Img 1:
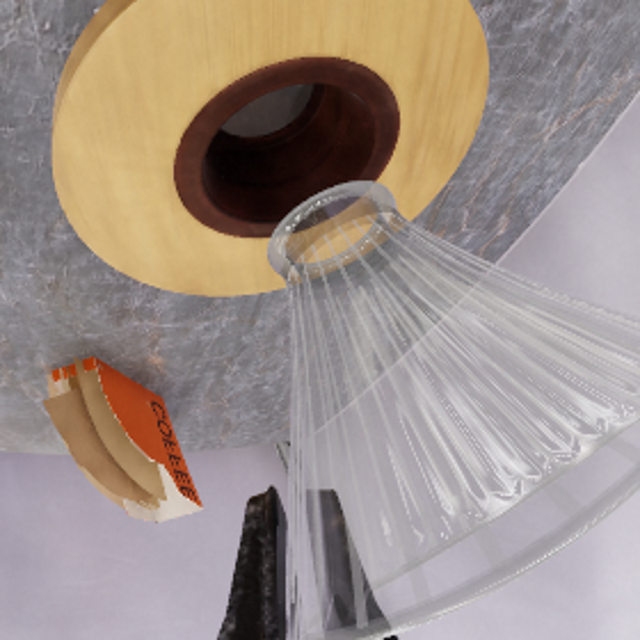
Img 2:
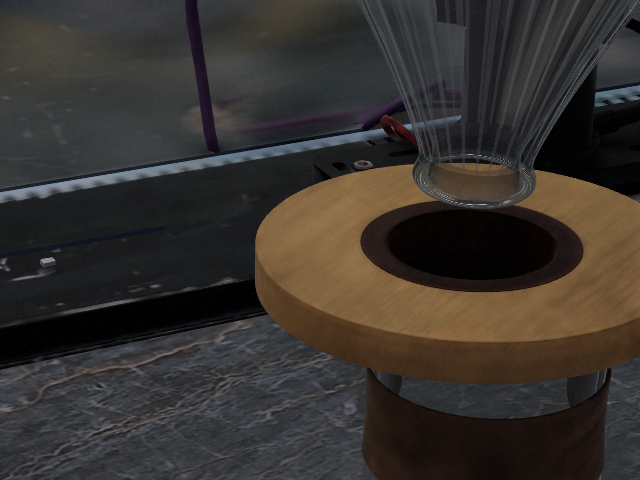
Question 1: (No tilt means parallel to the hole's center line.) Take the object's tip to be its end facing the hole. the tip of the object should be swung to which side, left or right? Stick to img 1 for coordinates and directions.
right

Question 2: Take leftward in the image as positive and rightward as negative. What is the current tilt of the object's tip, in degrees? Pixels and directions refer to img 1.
3°

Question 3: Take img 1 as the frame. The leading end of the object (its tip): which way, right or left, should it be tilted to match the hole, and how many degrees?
Right, 3°

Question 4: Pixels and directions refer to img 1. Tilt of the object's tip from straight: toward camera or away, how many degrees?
Toward, 4°

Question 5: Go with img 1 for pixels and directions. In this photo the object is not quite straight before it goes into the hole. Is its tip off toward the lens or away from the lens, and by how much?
Toward the lens, 4°

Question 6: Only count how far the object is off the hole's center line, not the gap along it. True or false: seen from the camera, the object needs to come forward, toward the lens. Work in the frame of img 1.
True

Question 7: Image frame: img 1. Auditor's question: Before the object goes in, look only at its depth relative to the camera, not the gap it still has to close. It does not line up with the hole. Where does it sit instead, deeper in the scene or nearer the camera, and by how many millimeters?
Deeper in the scene, 5.2 mm

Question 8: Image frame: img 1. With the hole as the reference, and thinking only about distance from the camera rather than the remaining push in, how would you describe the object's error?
Further from the camera than the target
